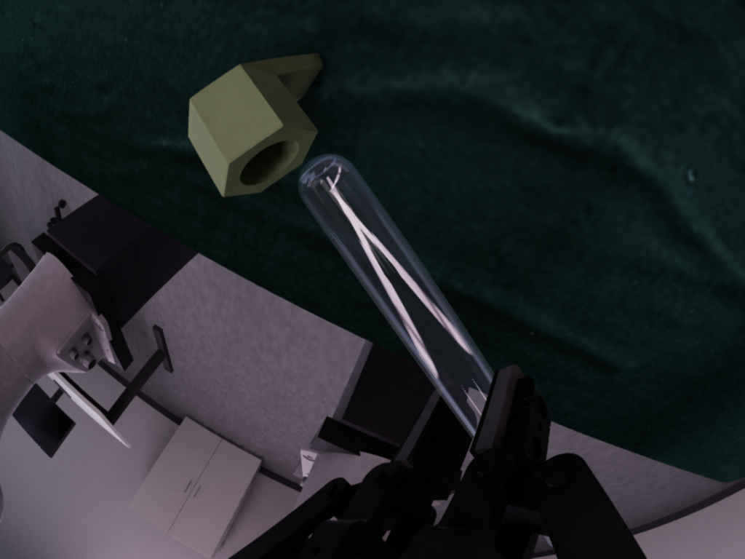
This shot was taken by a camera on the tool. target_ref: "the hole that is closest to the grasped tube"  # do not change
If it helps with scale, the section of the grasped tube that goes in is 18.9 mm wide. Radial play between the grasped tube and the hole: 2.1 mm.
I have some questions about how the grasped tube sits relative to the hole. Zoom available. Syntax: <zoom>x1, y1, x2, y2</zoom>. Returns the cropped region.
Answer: <zoom>100, 0, 430, 330</zoom>
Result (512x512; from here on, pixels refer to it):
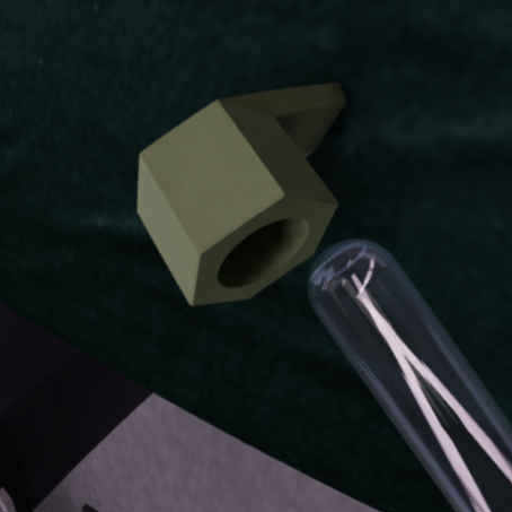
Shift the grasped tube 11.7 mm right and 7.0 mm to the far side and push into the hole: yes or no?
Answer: No. That move goes the wrong way. Swing the grasped tube's back end 5° to the near side, pivoting on its leading end. Move the grasped tube 11.7 mm left and 7.0 mm to the far side. Then slide it straight in.
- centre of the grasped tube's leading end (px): (329, 249)
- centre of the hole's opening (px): (264, 254)
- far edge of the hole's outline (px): (277, 269)
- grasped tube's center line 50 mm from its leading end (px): (473, 454)
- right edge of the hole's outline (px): (307, 223)
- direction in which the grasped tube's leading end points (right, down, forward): [-0.57, -0.81, -0.08]
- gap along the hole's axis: 10.8 mm
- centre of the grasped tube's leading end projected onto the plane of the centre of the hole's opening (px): (301, 210)
